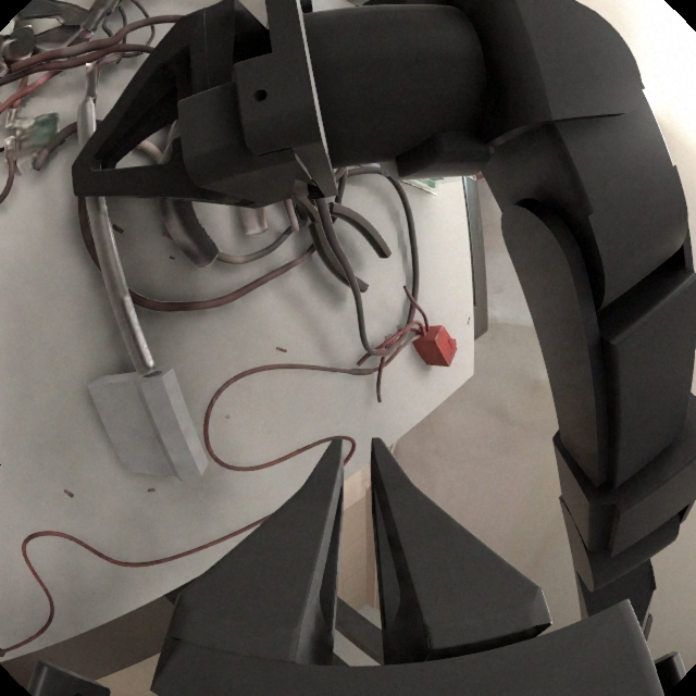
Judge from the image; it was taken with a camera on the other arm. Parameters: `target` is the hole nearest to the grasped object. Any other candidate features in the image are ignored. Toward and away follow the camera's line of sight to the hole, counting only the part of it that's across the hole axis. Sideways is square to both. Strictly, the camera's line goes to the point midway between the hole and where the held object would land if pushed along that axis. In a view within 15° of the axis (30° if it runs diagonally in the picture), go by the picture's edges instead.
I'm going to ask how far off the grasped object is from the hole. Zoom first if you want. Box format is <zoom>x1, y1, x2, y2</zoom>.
<zoom>90, 260, 240, 410</zoom>
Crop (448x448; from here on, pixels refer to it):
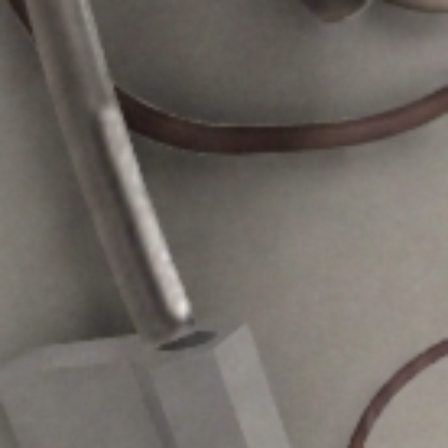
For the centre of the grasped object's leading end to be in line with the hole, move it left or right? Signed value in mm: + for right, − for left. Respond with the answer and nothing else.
2.0
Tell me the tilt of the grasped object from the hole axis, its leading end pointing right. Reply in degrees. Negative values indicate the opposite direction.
4
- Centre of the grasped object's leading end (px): [173, 345]
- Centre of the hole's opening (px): [185, 340]
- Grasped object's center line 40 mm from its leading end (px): [76, 74]
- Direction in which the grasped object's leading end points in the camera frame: [0.21, 0.92, 0.34]
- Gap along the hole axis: 1.6 mm
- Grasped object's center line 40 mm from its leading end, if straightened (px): [95, 67]
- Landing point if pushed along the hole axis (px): [176, 356]
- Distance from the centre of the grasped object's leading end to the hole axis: 6.5 mm
